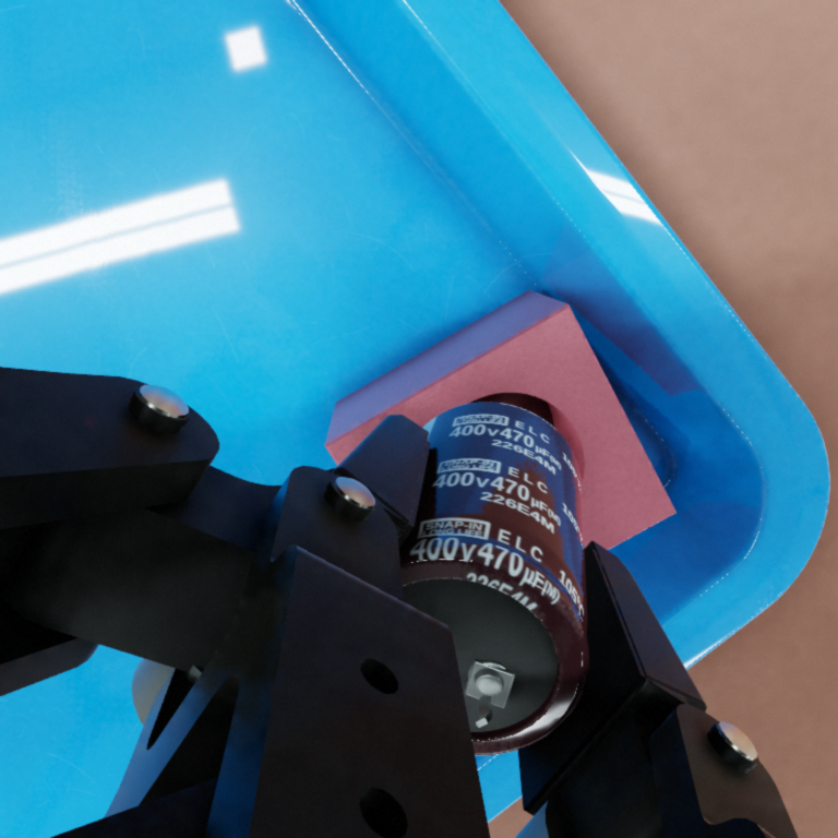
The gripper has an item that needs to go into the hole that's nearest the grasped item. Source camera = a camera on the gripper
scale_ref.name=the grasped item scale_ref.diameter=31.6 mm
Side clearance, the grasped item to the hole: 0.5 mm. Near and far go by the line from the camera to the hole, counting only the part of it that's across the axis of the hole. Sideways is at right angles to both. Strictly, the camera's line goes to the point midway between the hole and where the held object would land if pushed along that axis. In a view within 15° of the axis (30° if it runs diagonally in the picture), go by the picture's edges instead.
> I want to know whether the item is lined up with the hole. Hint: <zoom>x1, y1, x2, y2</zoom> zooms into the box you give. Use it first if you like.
<zoom>250, 200, 770, 720</zoom>
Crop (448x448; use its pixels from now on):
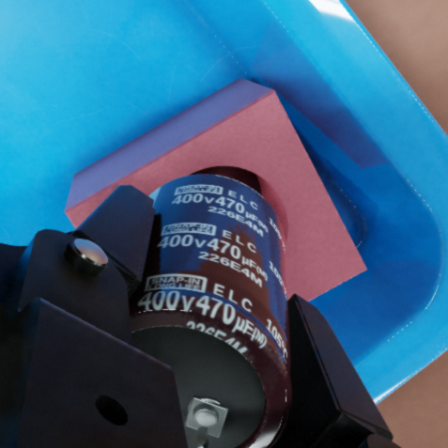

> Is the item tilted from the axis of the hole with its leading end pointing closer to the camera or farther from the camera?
Closer

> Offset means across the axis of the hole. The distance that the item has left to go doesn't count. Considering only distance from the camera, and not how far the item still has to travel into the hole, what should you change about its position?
Move it farther from the camera

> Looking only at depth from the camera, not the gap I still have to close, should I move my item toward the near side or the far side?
Toward the far side.

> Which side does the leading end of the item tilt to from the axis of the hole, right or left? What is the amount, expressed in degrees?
Right, 16°

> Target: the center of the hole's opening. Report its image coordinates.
(220, 232)

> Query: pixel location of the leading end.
(207, 242)

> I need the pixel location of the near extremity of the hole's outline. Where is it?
(192, 173)

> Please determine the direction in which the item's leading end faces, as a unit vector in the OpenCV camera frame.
[0.18, -0.40, 0.90]

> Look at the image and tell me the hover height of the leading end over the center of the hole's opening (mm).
19.5 mm

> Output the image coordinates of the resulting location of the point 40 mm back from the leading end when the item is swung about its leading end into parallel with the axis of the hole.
(247, 332)

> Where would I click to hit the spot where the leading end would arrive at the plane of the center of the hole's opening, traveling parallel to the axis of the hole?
(195, 215)
